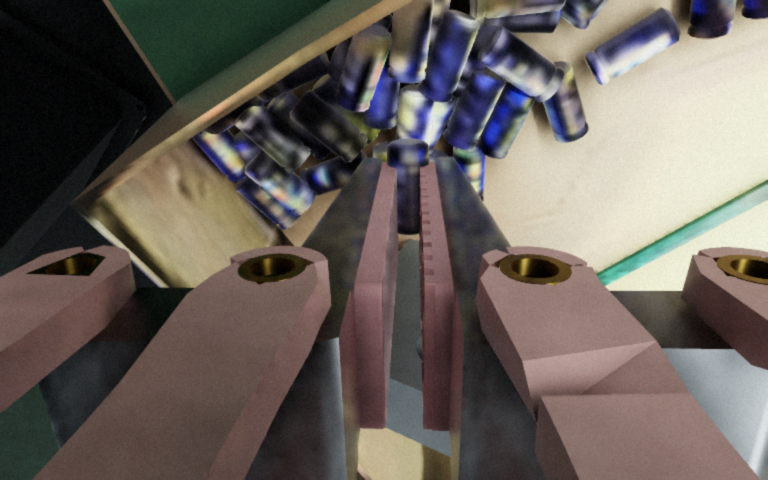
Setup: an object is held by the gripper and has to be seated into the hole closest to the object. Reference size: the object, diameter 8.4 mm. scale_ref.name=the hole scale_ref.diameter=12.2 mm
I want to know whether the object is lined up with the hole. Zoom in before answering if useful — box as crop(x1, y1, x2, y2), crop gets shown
crop(300, 30, 680, 410)
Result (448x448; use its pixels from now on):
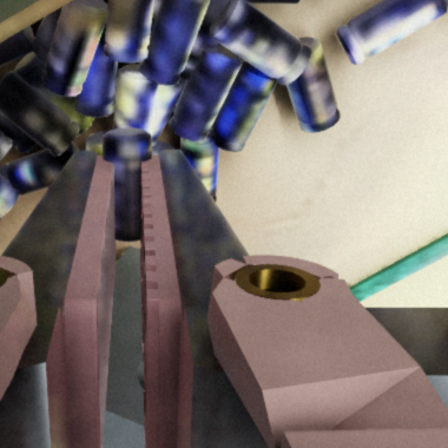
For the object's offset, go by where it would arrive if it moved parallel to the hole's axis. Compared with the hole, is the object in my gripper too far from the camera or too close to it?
It's too far from the camera.
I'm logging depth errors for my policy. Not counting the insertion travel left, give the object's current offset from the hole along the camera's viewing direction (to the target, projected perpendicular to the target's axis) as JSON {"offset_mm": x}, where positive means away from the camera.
{"offset_mm": 4}
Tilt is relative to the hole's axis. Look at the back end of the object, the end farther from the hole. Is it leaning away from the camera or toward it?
Away
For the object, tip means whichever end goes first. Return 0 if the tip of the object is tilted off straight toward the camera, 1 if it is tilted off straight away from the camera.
0
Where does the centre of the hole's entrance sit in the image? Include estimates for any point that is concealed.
(166, 373)
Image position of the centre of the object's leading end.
(128, 234)
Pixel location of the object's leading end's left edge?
(105, 234)
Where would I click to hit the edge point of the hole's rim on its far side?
(165, 351)
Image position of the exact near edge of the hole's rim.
(166, 398)
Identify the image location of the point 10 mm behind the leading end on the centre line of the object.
(127, 180)
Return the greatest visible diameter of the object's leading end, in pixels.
46
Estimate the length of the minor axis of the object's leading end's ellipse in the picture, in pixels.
17
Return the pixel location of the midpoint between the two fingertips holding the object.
(127, 211)
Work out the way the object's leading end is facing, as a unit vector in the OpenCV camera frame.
[0.04, 0.92, 0.38]
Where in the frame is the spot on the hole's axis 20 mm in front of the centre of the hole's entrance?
(169, 303)
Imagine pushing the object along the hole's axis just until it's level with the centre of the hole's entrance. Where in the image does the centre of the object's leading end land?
(130, 356)
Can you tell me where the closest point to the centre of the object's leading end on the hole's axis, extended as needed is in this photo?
(171, 251)
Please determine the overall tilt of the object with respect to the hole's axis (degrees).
17
